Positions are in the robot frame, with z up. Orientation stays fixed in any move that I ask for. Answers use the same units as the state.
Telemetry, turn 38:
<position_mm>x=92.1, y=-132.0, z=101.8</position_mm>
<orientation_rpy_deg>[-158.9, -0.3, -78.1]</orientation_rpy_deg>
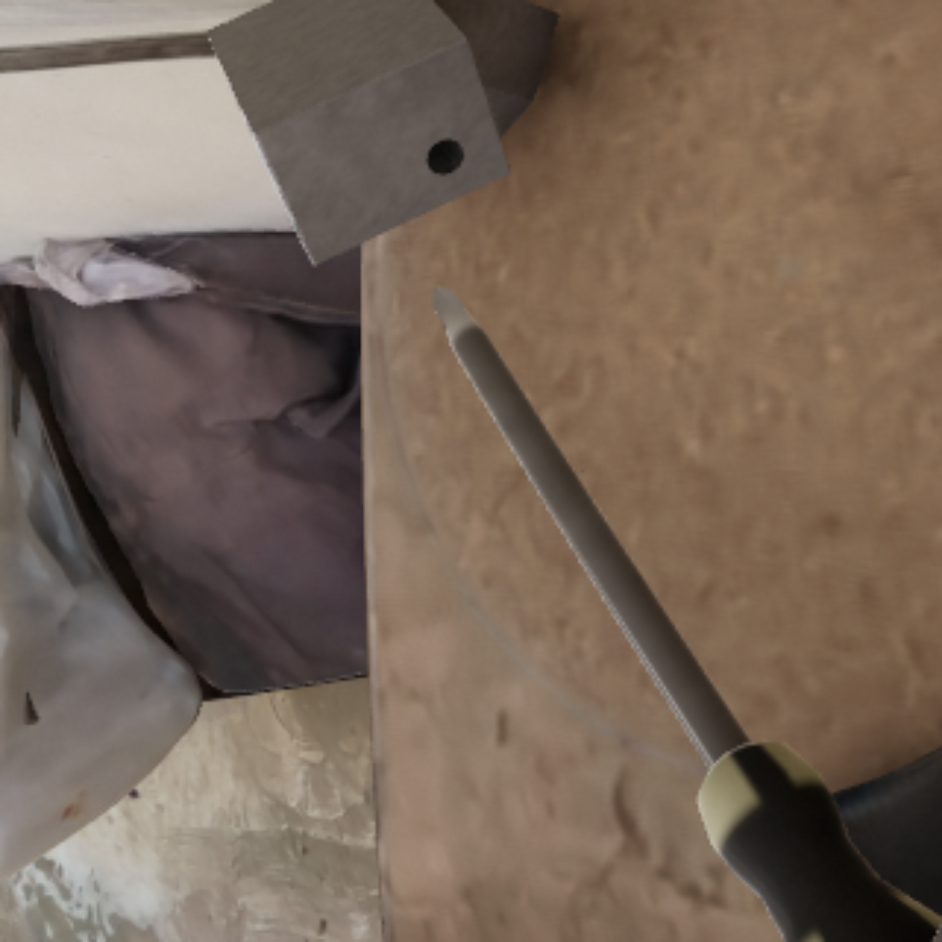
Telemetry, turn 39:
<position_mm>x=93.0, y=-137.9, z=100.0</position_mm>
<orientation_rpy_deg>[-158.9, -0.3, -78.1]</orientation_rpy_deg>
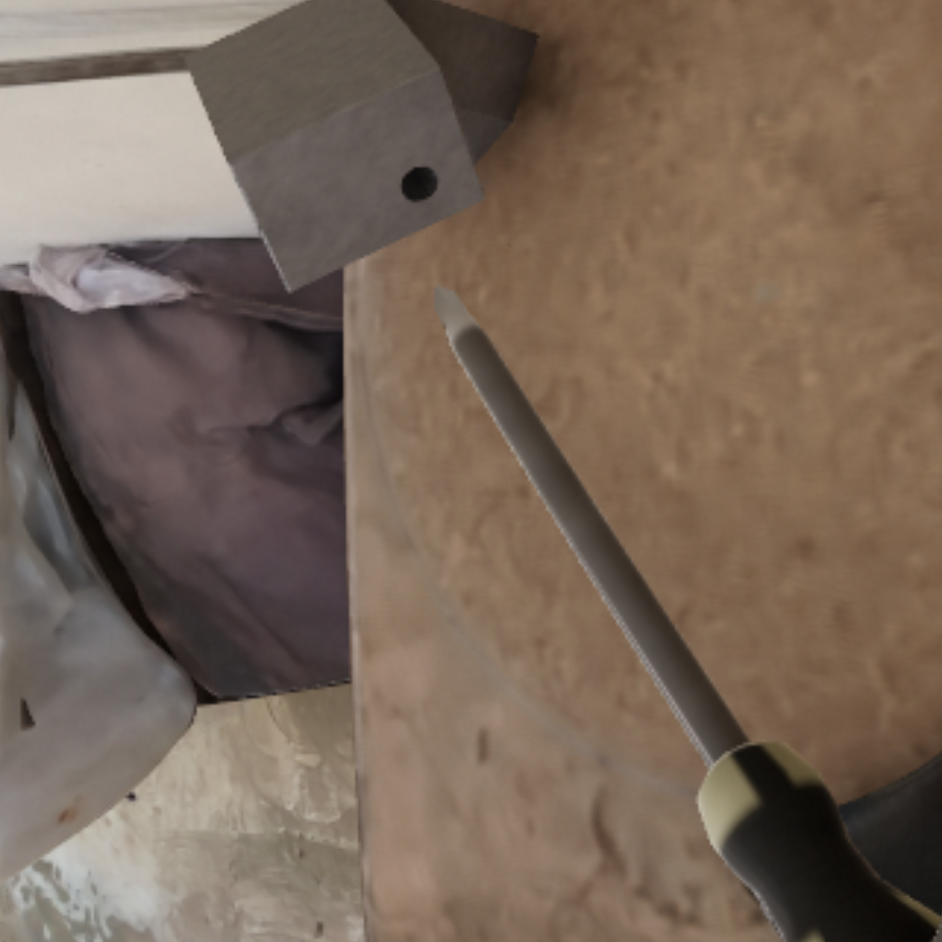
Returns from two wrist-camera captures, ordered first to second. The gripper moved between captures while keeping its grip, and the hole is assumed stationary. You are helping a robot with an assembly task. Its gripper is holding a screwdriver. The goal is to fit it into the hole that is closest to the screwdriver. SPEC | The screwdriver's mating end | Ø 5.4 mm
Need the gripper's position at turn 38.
x=92.1, y=-132.0, z=101.8
